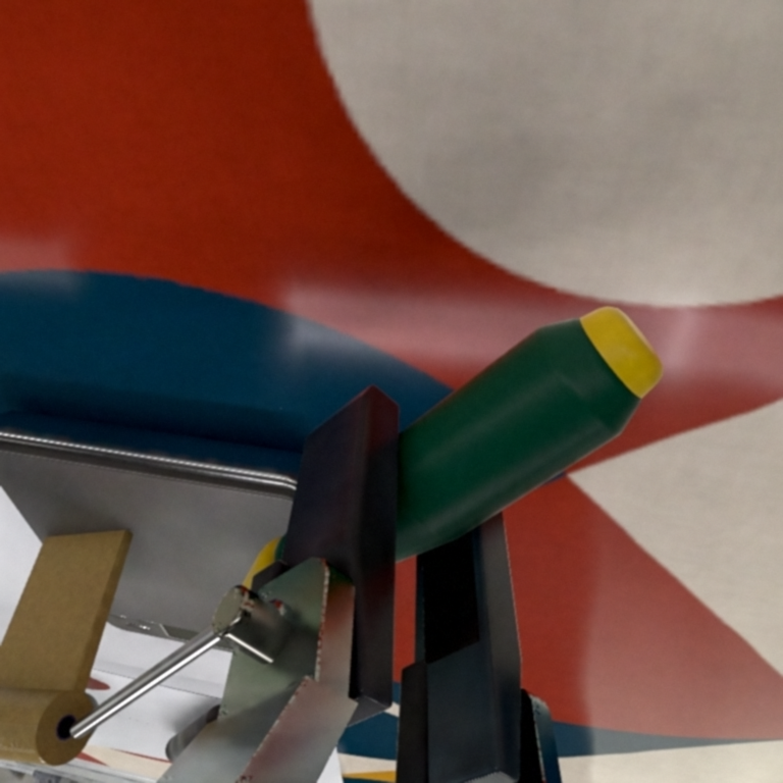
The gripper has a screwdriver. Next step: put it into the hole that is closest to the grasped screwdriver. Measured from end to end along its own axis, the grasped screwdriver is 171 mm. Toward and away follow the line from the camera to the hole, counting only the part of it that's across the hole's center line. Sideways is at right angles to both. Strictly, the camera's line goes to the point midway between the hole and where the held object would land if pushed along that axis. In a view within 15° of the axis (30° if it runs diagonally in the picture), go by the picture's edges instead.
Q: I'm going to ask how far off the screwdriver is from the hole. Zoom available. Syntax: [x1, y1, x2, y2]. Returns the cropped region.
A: [10, 623, 170, 783]
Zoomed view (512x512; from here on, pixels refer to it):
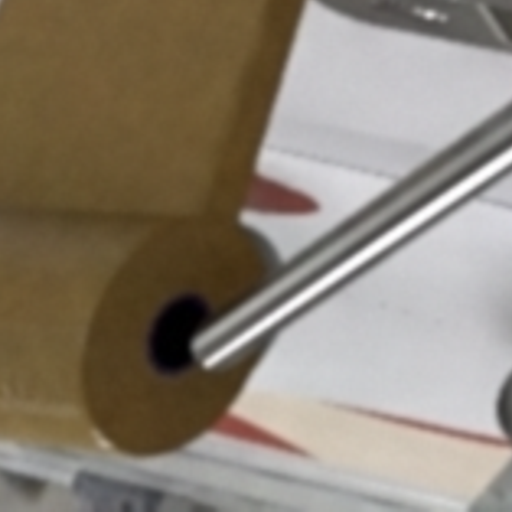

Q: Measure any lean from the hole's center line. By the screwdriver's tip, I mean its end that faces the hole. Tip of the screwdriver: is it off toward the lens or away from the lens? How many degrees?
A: Away from the lens, 16°

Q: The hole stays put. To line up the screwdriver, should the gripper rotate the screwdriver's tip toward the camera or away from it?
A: Rotate the tip 16° toward the camera.

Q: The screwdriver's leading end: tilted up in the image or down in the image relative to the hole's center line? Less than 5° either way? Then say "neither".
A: down

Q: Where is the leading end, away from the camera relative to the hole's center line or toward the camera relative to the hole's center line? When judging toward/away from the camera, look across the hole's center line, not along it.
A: toward

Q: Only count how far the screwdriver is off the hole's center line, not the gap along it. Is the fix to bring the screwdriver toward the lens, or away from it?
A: Away from the lens, 1.5 mm.

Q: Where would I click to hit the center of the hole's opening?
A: (180, 334)

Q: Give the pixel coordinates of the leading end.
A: (212, 346)

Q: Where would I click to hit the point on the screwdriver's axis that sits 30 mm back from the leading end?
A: (417, 203)

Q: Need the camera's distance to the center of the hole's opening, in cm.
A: 21.5 cm

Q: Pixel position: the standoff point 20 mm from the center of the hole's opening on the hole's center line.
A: (350, 350)

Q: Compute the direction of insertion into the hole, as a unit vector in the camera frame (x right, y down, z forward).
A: [-0.89, 0.15, 0.42]

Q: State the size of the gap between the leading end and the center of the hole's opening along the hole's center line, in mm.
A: 6.1 mm

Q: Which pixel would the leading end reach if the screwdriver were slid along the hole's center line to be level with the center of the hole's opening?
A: (162, 341)
